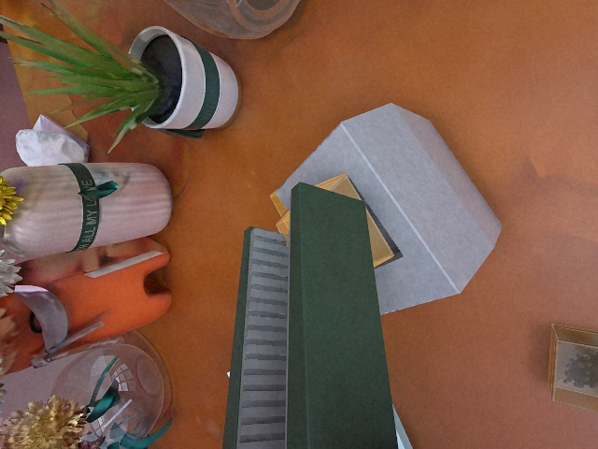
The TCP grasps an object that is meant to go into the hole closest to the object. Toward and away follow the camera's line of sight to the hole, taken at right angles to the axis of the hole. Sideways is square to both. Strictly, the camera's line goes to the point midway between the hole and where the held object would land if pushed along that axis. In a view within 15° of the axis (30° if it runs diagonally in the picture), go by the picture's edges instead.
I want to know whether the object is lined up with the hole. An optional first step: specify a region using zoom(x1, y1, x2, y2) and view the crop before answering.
zoom(260, 100, 460, 300)
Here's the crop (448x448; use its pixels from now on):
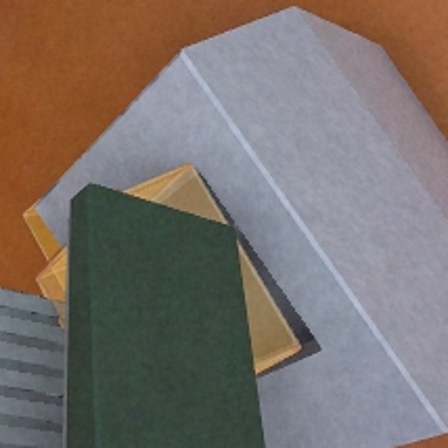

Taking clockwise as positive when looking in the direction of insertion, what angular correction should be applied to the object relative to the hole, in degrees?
3°

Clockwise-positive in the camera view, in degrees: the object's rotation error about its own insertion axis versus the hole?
-3°

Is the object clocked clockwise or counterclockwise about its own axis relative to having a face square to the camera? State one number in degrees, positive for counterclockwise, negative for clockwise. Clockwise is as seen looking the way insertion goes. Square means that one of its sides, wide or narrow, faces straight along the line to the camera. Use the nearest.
9

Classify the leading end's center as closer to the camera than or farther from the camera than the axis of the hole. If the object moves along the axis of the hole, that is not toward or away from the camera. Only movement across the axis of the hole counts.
closer

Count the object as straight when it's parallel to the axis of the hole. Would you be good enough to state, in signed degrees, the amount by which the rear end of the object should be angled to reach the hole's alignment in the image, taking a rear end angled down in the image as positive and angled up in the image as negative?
+9°
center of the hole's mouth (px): [196, 295]
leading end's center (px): [189, 293]
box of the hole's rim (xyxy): [93, 165, 323, 404]
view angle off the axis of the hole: 46 deg
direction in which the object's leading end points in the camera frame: [0.75, -0.27, 0.60]
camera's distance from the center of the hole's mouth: 12.9 cm
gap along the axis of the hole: 3 mm
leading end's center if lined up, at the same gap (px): [183, 304]
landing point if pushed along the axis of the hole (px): [202, 284]
